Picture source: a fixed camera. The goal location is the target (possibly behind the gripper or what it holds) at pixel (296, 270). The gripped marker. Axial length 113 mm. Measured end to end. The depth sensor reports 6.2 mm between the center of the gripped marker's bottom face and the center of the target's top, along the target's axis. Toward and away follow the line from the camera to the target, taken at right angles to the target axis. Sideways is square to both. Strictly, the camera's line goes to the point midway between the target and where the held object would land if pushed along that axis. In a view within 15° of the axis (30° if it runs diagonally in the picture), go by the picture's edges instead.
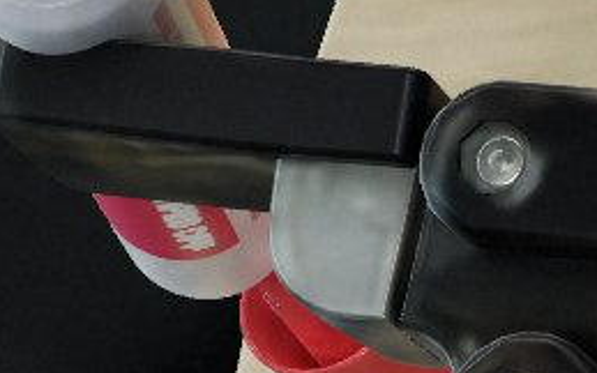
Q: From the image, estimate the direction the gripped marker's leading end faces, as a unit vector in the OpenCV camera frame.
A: [0.20, 0.26, 0.95]
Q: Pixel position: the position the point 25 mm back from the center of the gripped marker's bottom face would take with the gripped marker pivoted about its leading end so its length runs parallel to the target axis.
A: [87, 102]
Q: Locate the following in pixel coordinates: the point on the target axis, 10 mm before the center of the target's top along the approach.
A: [251, 228]
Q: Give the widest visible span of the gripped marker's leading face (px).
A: 177
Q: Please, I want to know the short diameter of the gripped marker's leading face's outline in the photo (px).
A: 168
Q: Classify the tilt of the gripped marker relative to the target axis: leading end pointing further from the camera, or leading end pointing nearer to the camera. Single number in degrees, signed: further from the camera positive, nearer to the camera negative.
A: 25
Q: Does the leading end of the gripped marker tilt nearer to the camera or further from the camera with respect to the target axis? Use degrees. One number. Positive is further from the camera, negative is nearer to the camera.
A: 25
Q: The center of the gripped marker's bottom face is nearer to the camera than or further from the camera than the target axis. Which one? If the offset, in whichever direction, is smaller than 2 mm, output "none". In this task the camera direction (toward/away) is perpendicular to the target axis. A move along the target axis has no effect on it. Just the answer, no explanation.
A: further
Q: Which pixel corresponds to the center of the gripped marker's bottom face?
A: [209, 215]
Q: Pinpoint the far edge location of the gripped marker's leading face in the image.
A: [150, 155]
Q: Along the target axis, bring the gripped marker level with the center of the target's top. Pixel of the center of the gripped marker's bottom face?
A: [237, 241]
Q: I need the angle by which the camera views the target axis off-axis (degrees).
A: 39
